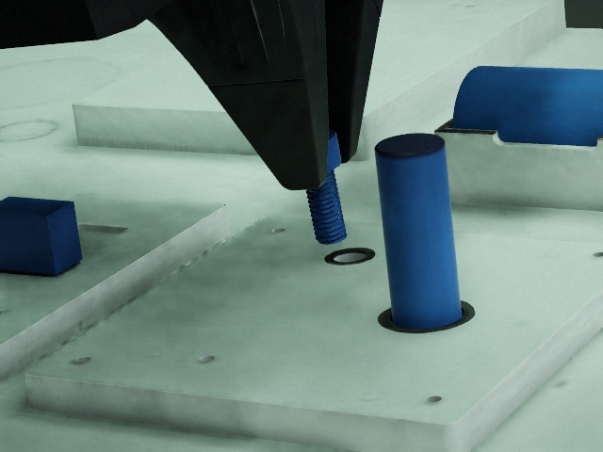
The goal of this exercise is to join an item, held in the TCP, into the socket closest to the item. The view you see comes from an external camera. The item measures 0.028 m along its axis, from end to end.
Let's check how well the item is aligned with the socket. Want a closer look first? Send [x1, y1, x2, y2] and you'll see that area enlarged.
[280, 190, 390, 300]
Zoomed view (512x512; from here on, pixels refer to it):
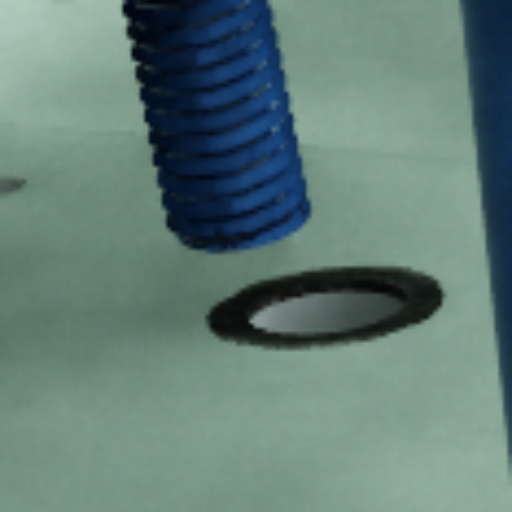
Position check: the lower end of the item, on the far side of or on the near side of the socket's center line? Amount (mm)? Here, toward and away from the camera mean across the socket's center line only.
Far side, 2.4 mm
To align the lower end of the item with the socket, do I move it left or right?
Right
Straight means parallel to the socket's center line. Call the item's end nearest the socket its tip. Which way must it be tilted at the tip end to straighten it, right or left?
left
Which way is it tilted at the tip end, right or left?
right
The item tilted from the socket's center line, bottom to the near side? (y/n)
No
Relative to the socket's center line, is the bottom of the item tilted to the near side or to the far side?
Far side
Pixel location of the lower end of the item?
x=239, y=220
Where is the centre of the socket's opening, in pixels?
x=326, y=306
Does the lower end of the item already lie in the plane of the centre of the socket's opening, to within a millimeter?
No
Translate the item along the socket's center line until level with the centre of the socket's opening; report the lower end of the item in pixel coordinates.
x=248, y=300
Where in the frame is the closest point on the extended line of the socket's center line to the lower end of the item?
x=317, y=226
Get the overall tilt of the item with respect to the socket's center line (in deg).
7 deg
